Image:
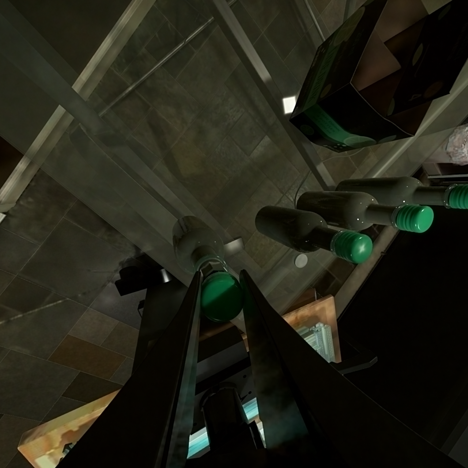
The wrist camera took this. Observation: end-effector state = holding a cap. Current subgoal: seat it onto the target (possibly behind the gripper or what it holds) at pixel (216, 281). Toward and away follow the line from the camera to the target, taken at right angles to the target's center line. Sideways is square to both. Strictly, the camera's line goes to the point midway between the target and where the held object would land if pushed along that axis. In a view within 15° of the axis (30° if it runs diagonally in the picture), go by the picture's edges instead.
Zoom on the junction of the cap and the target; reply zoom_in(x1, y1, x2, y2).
zoom_in(180, 240, 280, 340)
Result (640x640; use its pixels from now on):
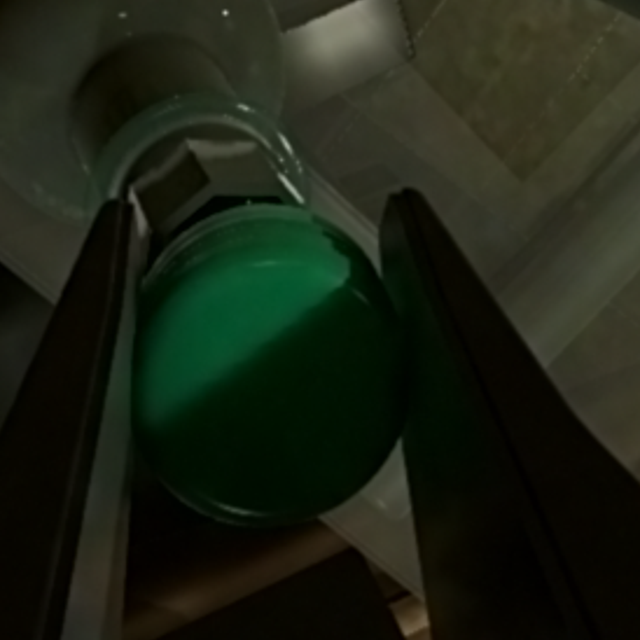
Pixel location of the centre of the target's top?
[235, 267]
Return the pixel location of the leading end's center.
[262, 332]
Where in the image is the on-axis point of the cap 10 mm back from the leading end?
[268, 366]
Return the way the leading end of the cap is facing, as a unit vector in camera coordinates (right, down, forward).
[-0.11, -0.03, 0.99]
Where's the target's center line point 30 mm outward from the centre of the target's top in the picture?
[323, 426]
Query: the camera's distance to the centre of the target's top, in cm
13.6 cm
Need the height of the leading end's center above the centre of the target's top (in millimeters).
7
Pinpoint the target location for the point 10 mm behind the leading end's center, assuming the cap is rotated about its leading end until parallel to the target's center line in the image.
[290, 384]
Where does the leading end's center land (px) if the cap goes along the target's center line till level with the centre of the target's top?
[244, 297]
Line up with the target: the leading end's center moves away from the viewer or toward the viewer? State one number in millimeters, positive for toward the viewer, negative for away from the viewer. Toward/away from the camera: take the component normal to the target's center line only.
4
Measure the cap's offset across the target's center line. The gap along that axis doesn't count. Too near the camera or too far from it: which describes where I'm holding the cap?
Too far from it.
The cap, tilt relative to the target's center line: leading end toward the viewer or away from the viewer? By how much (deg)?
15 degrees away
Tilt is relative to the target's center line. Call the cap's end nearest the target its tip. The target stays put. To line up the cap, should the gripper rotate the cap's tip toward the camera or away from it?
Rotate the tip 15° toward the camera.
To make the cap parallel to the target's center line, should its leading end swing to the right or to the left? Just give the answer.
left
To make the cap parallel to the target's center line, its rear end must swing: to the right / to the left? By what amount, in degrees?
6 degrees right
